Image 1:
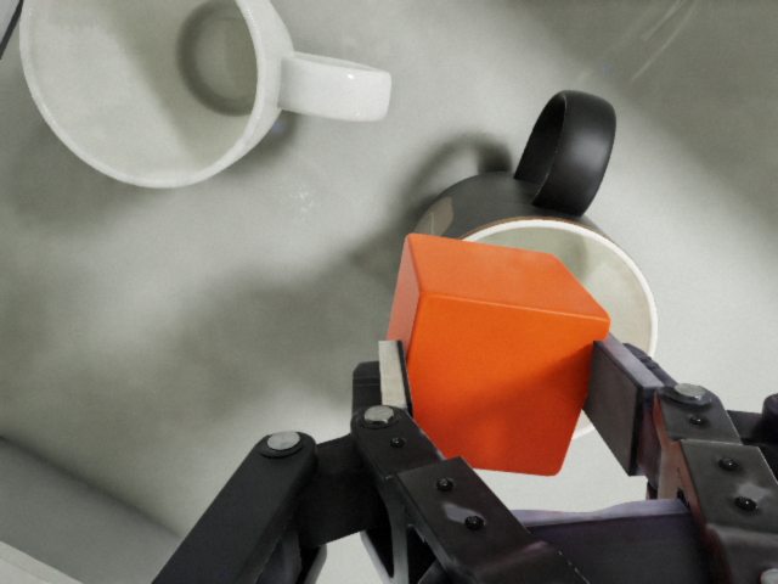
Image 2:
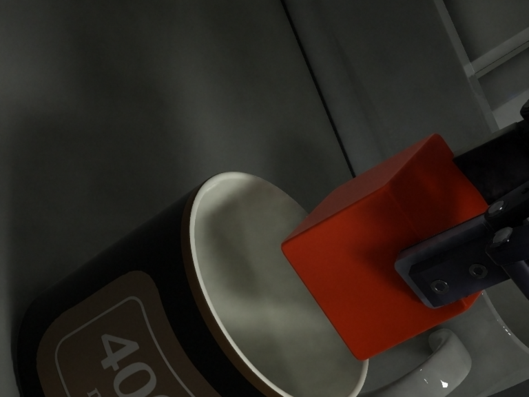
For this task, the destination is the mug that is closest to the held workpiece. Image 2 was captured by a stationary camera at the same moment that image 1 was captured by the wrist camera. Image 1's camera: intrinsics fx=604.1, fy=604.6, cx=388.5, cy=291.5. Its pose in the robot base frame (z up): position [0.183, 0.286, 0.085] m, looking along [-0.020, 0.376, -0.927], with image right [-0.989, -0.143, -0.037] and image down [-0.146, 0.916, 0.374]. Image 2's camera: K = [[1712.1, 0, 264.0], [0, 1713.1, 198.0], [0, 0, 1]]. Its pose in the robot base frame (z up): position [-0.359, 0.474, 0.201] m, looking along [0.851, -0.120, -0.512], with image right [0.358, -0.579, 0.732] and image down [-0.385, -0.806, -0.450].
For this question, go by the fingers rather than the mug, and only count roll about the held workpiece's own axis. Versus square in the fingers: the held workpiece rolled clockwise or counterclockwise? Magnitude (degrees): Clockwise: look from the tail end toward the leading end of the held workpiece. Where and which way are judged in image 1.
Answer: Clockwise, 13°
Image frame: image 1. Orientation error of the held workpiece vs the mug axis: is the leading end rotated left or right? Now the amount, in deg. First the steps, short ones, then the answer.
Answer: Leading end at [464, 313]
30 mm back along its center line: [482, 356]
If it were straight, that would be at [472, 355]
The difference has a component of 8.4 px right
At about 3.52 px/mm, that's 8.4 / 3.52 = 2.4 mm
Its tail end leans asin(2.4 / 30) = 5° that way, so its leading end points left
Answer: Left, 5°
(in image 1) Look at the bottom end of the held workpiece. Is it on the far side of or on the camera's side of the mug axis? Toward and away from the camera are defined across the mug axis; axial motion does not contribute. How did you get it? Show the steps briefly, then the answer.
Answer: Image 1: leading end at [464, 313], mug at [526, 344]
Image 2: leading end at [345, 274], mug at [283, 287]
Let g be the gap along the axis, d the offset away from image 1's camera, and s the offset to the right in image 1
s ≈ -16.9 mm
In image 1 it looks -16.2 mm out along the axis: 0.48 g + 0.87 d + 0.07 s = -16.2
In image 2 it looks 21.4 mm out along the axis: 0.85 g - 0.33 d - 0.41 s = 21.4
Solving: g = 8.5 mm, d = -22.0 mm
Answer: Camera's side
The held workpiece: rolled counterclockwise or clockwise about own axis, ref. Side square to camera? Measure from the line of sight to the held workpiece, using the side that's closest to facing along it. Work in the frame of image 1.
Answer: Clockwise
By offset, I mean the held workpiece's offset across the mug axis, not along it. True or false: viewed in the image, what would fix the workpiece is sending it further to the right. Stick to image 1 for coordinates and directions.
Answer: True
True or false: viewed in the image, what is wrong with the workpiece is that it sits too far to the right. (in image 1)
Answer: False
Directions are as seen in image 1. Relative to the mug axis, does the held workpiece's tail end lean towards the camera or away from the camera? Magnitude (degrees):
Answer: Away, 2°
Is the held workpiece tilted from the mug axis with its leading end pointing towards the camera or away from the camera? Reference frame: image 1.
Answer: Towards
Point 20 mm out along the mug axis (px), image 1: [536, 372]
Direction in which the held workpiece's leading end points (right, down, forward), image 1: [-0.05, -0.38, 0.92]
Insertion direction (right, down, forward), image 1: [0.04, -0.37, 0.93]
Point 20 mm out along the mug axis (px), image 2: [327, 262]
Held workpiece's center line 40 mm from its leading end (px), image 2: [431, 228]
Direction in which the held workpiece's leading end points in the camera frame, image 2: [-0.70, 0.41, 0.58]
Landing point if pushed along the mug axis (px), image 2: [327, 284]
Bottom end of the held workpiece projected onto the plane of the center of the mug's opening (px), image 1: [462, 302]
